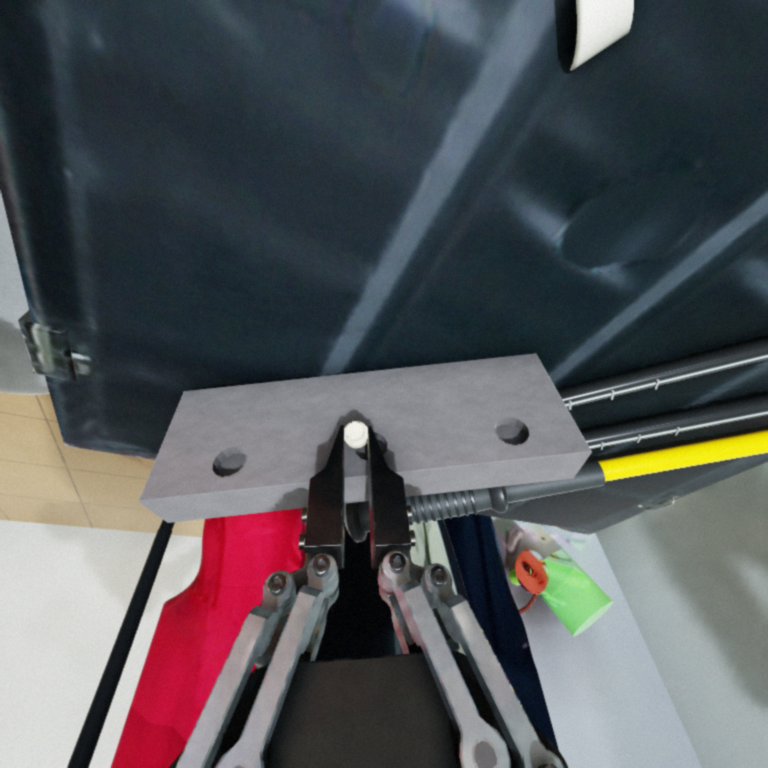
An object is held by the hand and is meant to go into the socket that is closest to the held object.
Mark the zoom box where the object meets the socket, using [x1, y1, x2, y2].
[310, 390, 410, 490]
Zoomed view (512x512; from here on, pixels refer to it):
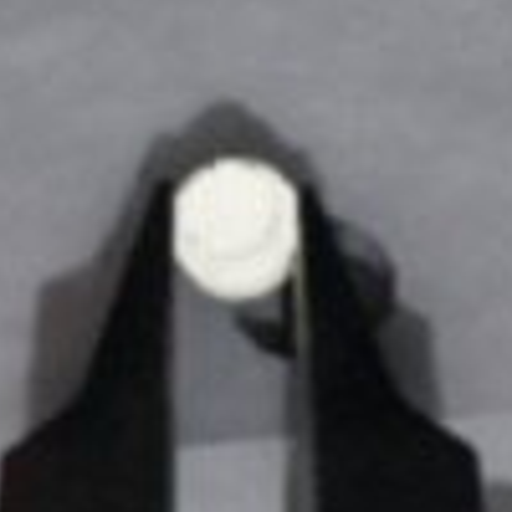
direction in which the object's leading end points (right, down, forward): [0.04, 0.40, 0.92]
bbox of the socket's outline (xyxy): [226, 216, 396, 361]

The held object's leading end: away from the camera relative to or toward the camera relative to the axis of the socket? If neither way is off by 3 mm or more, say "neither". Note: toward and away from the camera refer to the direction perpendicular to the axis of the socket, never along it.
away
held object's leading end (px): [241, 237]
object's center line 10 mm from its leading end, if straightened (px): [226, 174]
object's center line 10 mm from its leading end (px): [228, 207]
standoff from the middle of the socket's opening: 4.2 mm

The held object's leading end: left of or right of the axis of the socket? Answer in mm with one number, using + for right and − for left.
-5.5

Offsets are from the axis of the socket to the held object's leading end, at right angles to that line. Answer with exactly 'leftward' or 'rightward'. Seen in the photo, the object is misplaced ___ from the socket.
leftward
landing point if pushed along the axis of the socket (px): [246, 262]
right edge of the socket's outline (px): [395, 268]

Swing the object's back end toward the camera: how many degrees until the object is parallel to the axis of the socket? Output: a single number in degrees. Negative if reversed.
-19

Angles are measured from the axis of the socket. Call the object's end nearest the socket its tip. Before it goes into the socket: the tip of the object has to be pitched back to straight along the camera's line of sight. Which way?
Toward the lens
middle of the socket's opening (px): [311, 286]
